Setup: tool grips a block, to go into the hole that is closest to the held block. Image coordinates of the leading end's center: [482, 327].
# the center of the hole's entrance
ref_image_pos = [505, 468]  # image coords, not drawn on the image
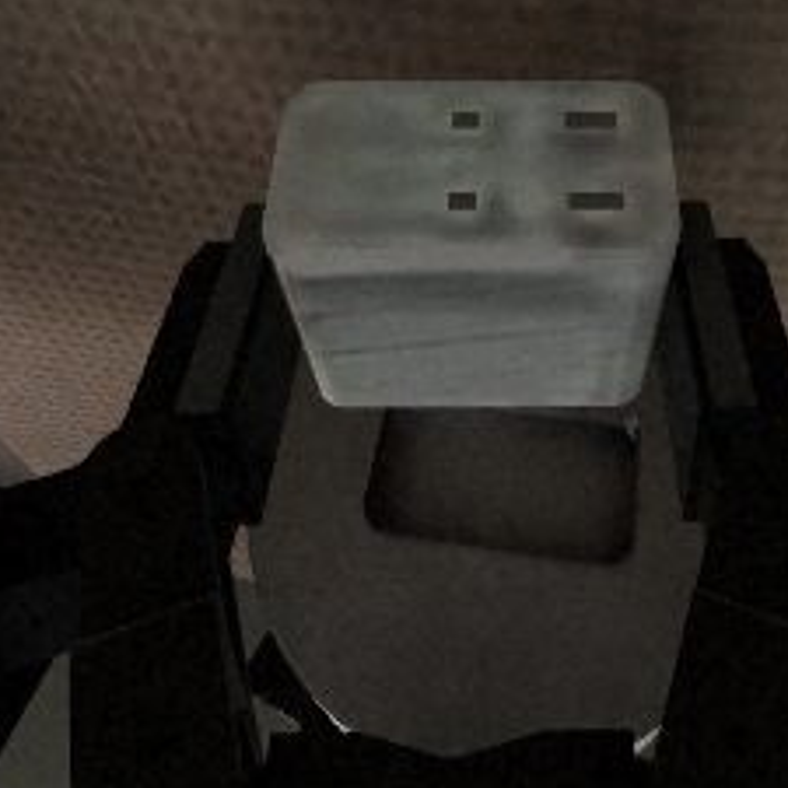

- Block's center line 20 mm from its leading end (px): [479, 270]
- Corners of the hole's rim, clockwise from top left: [391, 377], [641, 410], [632, 570], [357, 530]
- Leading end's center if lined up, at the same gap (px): [504, 326]

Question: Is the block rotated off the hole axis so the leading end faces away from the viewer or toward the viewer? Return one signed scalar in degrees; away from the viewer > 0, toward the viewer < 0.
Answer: +1

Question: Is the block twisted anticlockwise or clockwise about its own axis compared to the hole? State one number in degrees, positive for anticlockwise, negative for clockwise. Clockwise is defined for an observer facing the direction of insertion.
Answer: +8

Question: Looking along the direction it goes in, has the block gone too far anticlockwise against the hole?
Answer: Yes

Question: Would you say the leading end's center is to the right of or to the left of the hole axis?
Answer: Left

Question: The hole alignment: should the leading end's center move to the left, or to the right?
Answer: Right
